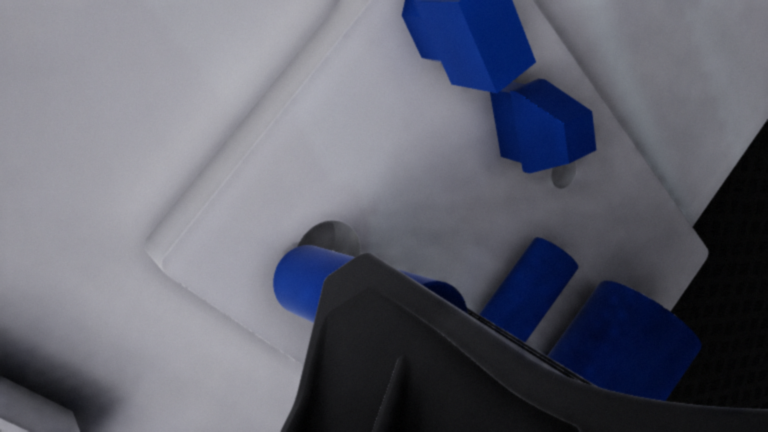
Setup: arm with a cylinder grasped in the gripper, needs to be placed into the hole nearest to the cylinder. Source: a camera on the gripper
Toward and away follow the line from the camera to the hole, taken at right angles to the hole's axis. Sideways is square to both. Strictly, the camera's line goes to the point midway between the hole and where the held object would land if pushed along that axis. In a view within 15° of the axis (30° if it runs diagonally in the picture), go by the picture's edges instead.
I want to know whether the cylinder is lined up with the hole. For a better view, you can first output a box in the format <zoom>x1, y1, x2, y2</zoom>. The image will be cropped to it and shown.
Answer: <zoom>200, 130, 410, 340</zoom>
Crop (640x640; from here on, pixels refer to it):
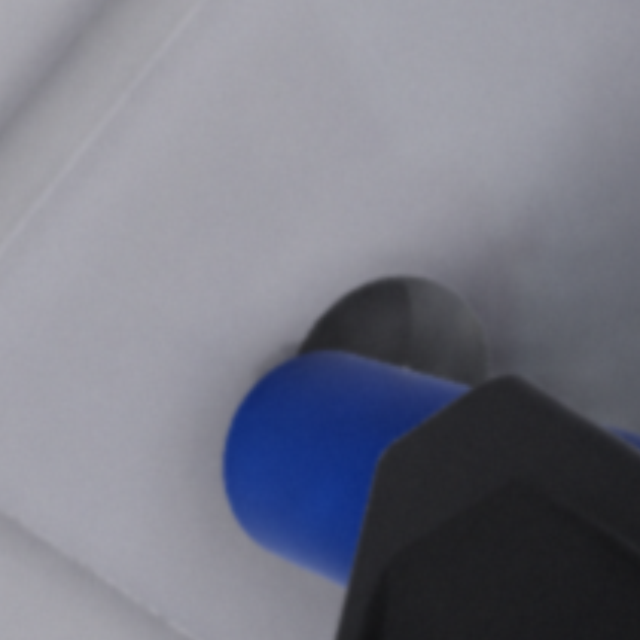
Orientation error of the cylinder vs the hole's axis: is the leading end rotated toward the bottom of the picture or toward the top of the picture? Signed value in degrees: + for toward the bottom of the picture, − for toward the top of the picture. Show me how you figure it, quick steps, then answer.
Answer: Leading end at (318, 456)
10 mm back along its center line: (382, 479)
If it were straight, that would be at (378, 502)
The difference has a component of 20.7 px toward the top of the picture
At about 14.34 px/mm, that's 20.7 / 14.34 = 1.4 mm
Its back end leans asin(1.4 / 10) = 8° that way, so its leading end points toward the bottom of the picture
So: 8
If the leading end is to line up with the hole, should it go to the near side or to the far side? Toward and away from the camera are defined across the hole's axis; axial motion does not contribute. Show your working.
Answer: Leading end at (318, 456), hole at (391, 383)
Gap along the axis ≈ 3.7 mm
Pushed straight in, it lands at (298, 440)
Its miss has a component of 43.1 px to the near side
Scale that way ≈ 11.19 px/mm
Offset = 43.1 / 11.19 = 3.9 mm
So: Far side
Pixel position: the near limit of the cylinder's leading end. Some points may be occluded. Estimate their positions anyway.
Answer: (238, 401)
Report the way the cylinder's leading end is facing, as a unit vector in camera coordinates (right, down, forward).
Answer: [-0.54, -0.10, 0.84]
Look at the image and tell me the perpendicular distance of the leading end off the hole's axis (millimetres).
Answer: 8.5 mm
